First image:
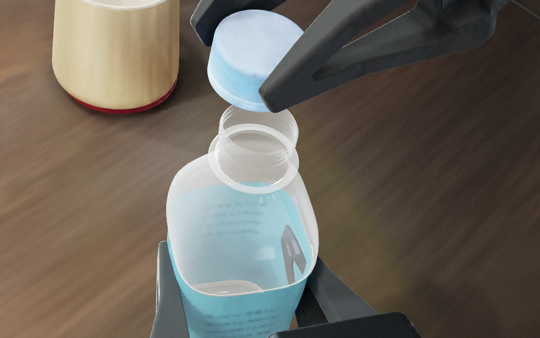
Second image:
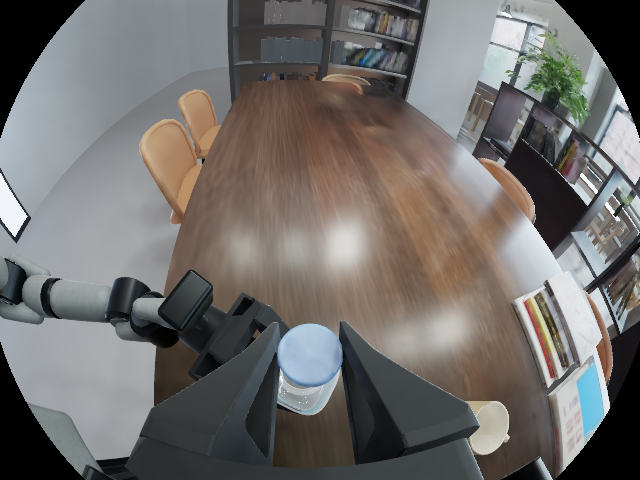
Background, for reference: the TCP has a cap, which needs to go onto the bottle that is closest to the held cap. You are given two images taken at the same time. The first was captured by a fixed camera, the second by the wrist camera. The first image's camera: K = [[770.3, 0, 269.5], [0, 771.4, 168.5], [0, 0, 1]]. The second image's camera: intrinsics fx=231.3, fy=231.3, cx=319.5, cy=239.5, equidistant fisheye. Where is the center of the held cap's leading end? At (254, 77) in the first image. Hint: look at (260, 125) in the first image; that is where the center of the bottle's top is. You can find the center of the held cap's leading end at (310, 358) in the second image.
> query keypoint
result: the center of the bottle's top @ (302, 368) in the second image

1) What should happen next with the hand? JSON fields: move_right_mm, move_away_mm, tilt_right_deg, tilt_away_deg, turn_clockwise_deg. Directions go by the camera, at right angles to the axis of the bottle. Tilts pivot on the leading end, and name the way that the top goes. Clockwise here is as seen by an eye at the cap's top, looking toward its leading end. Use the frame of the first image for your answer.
{"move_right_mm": 4.6, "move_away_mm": -0.8, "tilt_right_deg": -3, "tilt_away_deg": 2, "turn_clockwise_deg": 0}
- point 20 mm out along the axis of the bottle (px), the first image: (268, 81)
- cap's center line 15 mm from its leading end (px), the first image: (264, 42)
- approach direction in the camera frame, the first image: [-0.15, 0.65, 0.75]
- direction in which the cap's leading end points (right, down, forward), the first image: [-0.20, 0.61, 0.77]
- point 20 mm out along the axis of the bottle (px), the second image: (303, 363)
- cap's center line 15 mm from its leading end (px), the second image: (310, 353)
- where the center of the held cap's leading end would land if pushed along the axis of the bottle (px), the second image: (308, 364)
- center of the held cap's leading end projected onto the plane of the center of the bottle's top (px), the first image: (246, 121)
